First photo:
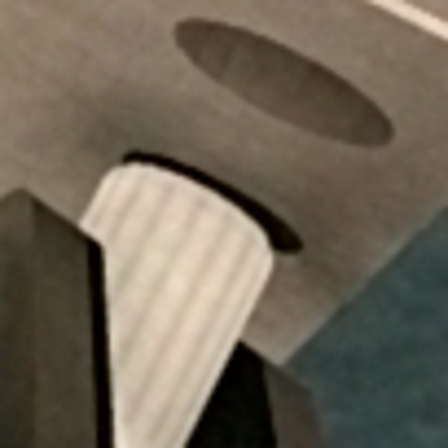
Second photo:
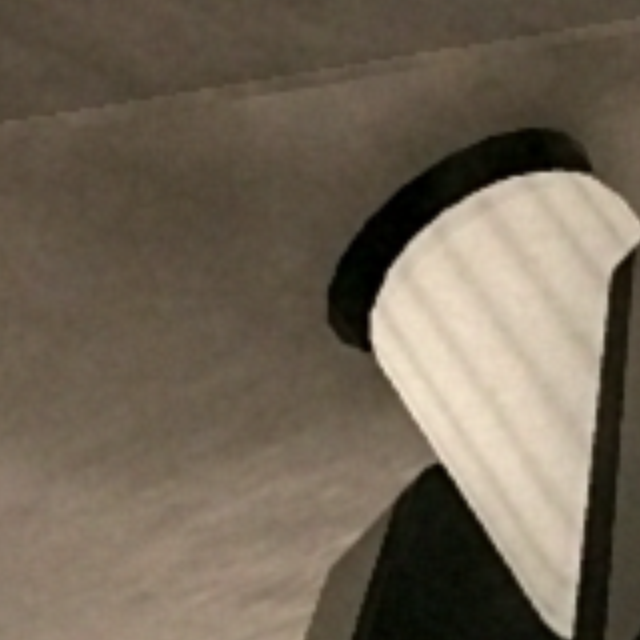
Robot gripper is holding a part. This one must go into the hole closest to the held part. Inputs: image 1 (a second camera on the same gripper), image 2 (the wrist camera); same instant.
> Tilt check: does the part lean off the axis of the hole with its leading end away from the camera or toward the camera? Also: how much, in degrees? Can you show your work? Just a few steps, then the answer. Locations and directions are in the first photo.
If it were straight, the part would be seen about 77° from end-on
It's seen about 75° from end-on
Its tail end leans 77 - 75 = 2° toward the camera, so its leading end points away from the camera
Answer: 2° away

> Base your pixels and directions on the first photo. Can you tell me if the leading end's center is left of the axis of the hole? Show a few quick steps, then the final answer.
Leading end at (195, 205), hole at (211, 202)
Gap along the axis ≈ 0.4 mm
Pushed straight in, it lands at (198, 200)
Its miss has a component of 13.2 px left
Scale that way ≈ 13.83 px/mm
Offset = 13.2 / 13.83 = 1.0 mm
Answer: yes

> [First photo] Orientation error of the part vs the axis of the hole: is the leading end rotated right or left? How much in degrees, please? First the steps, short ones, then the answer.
Leading end at (195, 205)
10 mm back along its center line: (134, 325)
If it were straight, that would be at (136, 327)
The difference has a component of 2.1 px left
At about 14.07 px/mm, that's 2.1 / 14.07 = 0.1 mm
Its tail end leans asin(0.1 / 10) = 1° that way, so its leading end points right
Answer: 1° right

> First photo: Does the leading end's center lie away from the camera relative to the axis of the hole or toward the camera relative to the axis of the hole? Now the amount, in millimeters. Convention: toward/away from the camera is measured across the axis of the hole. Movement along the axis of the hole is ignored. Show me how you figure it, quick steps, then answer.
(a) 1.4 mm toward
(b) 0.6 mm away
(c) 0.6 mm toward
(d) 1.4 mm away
The first photo: leading end at (195, 205), hole at (211, 202)
The second photo: leading end at (485, 258), hole at (463, 244)
Let g be the gap along the axis, d the offset away from the first photo's camera, and s the offset to the right in the first photo
s ≈ -1.0 mm
In the first photo it looks 0.7 mm out along the axis: 0.97 g + 0.23 d = 0.7
In the second photo it looks 0.4 mm across the axis (right is positive): 0.76 d + 0.65 s = 0.4
Solving: g = 0.4 mm, d = 1.4 mm
Answer: d
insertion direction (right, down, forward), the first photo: [0.47, -0.81, 0.36]
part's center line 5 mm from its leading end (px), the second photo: (538, 335)
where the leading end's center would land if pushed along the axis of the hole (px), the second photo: (480, 252)
